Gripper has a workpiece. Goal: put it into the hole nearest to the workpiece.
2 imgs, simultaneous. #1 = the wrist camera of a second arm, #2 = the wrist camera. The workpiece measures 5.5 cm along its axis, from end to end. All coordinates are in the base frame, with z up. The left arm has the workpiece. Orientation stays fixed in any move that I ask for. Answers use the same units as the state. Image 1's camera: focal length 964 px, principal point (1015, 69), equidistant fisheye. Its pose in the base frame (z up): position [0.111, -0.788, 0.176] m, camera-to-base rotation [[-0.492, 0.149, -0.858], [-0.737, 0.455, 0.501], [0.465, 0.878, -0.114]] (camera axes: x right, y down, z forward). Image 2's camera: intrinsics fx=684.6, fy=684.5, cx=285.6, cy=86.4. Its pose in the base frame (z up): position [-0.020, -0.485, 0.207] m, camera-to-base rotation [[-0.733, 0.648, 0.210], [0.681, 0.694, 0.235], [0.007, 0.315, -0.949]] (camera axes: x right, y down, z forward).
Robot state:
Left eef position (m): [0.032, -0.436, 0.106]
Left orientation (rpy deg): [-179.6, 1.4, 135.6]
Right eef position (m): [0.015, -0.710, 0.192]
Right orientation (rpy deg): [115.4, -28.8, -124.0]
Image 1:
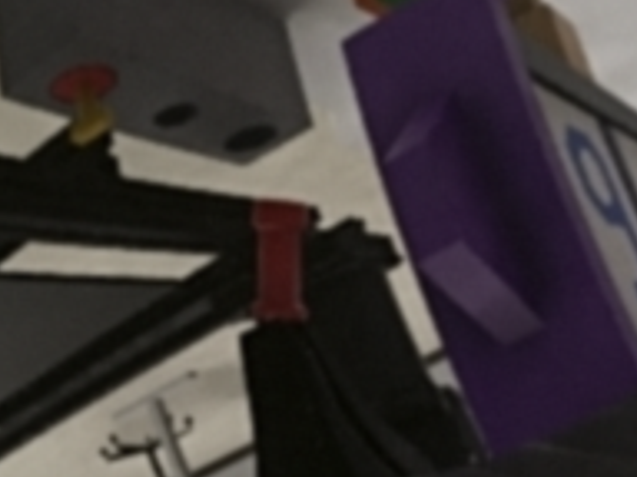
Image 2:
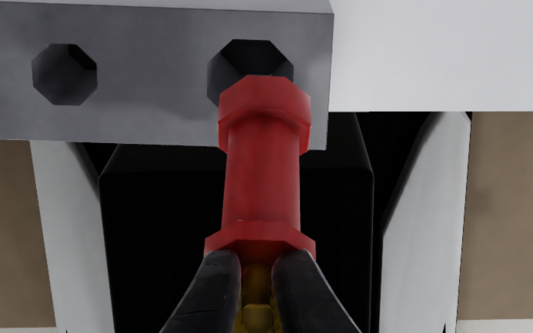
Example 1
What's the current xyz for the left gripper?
[0.032, -0.436, 0.106]
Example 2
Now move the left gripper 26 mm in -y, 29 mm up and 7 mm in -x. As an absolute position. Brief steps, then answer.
Now at [0.032, -0.436, 0.106]
Move by [-0.007, -0.026, 0.029]
x: 0.032 - 0.007 = 0.025
y: -0.436 - 0.026 = -0.462
z: 0.106 + 0.029 = 0.135
Final answer: [0.025, -0.462, 0.135]
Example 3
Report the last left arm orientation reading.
[-179.6, 1.4, 135.6]
